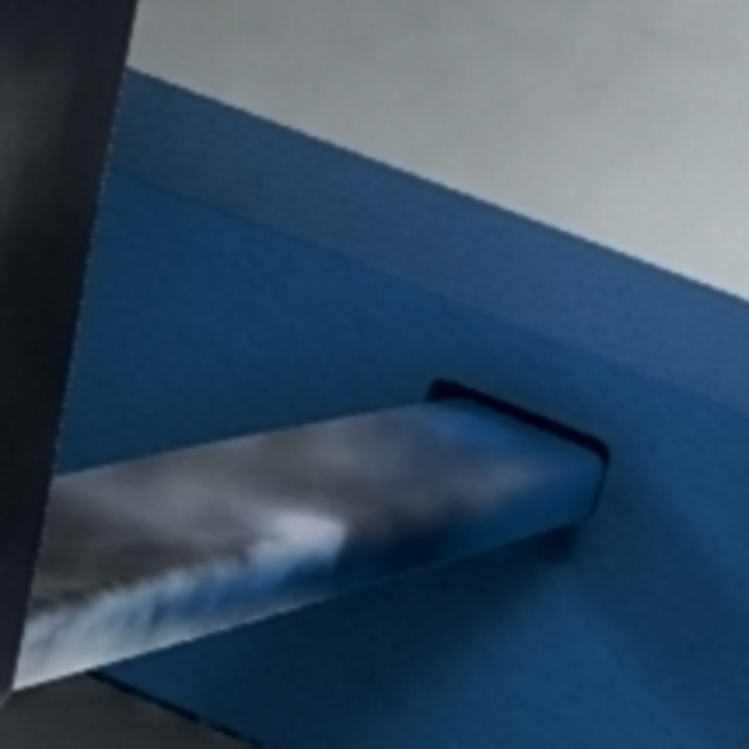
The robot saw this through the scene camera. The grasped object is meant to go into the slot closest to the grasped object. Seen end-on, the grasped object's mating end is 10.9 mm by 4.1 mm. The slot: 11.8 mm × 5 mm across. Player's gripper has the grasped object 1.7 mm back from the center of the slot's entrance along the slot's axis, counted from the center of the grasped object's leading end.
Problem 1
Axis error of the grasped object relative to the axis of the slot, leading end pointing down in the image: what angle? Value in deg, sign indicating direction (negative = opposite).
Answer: -1
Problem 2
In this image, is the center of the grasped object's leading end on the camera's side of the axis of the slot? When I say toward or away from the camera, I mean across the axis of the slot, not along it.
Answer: Yes
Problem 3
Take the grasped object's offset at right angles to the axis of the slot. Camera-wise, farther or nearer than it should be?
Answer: Nearer
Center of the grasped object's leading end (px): (525, 456)
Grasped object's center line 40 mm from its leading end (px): (145, 559)
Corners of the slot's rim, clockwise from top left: (432, 372), (614, 444), (589, 528), (408, 455)
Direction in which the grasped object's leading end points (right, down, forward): [0.39, -0.12, 0.91]
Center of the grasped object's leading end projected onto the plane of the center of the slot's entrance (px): (538, 453)
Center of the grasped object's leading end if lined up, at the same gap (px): (496, 453)
